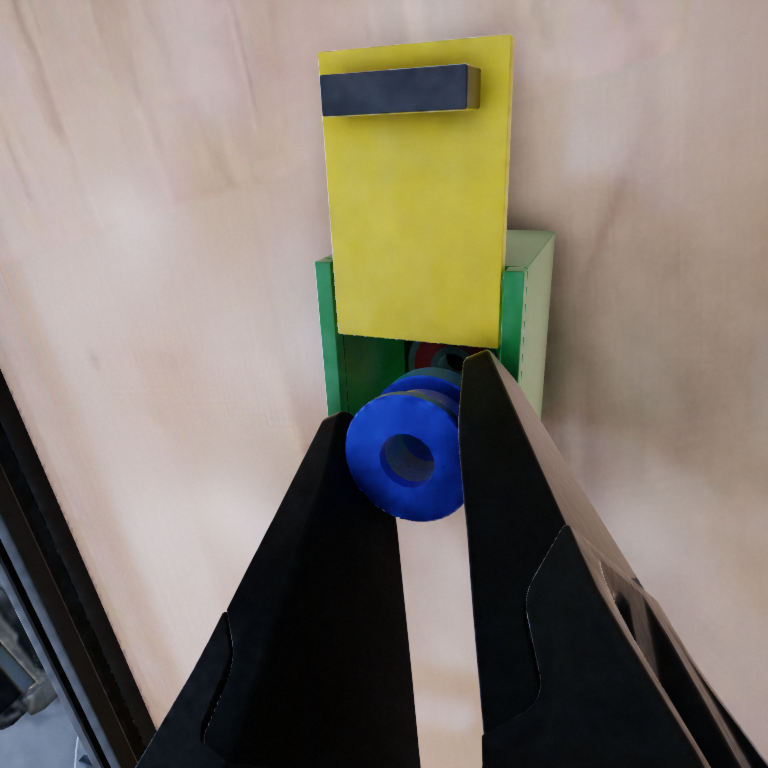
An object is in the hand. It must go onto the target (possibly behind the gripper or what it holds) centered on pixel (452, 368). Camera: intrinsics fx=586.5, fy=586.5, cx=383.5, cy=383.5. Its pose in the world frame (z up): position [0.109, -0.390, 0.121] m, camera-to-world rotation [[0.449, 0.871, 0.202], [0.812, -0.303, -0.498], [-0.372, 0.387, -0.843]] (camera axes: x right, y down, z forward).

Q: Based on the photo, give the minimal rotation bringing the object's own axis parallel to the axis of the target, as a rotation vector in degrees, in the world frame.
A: [1, 5, 0]
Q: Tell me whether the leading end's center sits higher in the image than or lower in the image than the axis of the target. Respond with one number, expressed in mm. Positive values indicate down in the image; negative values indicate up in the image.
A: +0.5
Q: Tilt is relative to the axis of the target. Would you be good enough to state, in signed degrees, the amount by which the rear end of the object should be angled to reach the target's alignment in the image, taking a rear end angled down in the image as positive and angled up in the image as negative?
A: +5°
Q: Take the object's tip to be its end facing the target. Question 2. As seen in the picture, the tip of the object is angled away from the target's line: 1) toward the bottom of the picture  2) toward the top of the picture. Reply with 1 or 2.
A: 1
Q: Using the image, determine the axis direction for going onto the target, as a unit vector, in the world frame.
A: [0.00, 0.00, -1.00]
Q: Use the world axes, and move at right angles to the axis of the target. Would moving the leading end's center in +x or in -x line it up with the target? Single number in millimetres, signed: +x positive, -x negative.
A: -2.4
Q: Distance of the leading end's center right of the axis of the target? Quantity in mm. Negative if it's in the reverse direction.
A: +3.9
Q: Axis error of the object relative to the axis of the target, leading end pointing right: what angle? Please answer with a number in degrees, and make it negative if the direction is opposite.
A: +1
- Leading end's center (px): x=437, y=425
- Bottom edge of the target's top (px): x=449, y=410
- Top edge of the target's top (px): x=454, y=322
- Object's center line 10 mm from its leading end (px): x=416, y=449
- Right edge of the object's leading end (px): x=497, y=437
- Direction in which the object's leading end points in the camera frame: [0.39, -0.31, 0.87]
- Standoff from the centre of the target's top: 22.8 mm
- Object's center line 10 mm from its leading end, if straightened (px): x=417, y=454
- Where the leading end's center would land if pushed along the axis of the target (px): x=471, y=373
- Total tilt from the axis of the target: 5°
